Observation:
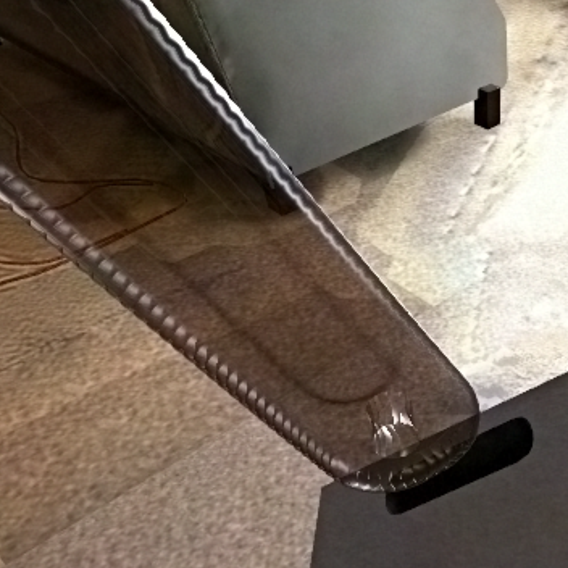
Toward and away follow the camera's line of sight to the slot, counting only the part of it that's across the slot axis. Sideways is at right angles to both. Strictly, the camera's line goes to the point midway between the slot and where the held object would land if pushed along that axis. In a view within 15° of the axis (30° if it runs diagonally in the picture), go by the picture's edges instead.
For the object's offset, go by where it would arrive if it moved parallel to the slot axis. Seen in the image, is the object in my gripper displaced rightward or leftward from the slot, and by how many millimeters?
Leftward, 2 mm
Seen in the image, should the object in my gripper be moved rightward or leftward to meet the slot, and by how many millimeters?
Rightward, 2 mm
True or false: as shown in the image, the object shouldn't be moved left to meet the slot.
True
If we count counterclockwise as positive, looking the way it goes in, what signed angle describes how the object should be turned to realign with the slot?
-7°
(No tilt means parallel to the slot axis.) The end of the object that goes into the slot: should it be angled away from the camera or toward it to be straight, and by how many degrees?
Toward the camera, 5°
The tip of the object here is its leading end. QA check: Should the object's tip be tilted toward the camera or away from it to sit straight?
The tip should be tilted 5° toward the camera.
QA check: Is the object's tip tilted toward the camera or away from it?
The tip is tilted 5° away from the camera.
